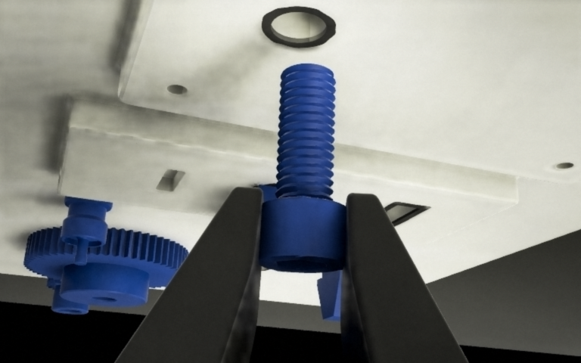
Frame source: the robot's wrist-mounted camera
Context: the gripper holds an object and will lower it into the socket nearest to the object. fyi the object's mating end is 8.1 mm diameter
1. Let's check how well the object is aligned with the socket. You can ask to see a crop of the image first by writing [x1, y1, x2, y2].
[150, 0, 480, 330]
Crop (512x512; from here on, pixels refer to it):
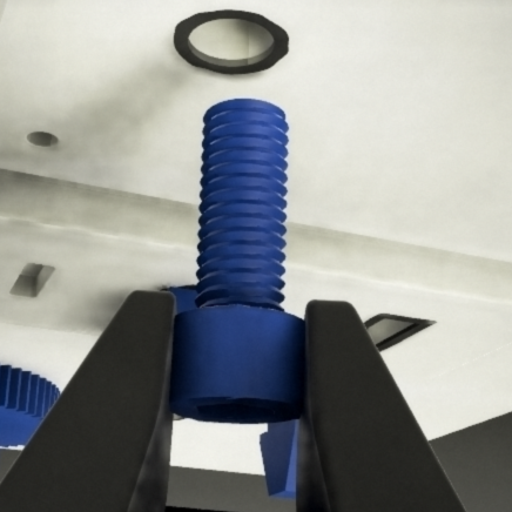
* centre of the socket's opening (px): (231, 43)
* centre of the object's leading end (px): (245, 117)
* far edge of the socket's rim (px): (230, 66)
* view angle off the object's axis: 64 degrees
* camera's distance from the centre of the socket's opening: 11.3 cm
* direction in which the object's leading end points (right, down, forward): [0.04, -0.96, 0.29]
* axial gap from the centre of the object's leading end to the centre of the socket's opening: 10.6 mm

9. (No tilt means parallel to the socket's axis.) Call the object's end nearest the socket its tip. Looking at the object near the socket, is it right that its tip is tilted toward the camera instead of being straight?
Yes

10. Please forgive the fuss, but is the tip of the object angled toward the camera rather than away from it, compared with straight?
Yes

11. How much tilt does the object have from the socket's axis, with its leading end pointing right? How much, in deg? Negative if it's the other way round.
0

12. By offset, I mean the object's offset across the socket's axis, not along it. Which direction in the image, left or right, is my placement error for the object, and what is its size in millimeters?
Right, 1.7 mm

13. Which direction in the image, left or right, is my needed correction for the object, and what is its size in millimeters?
Left, 1.7 mm

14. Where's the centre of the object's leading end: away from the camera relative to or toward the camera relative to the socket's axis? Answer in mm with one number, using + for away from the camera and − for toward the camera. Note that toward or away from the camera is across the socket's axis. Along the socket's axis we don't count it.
-3.7

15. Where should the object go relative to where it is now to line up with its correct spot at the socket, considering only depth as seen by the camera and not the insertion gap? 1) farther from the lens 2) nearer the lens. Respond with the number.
1
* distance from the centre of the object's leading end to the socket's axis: 4.1 mm
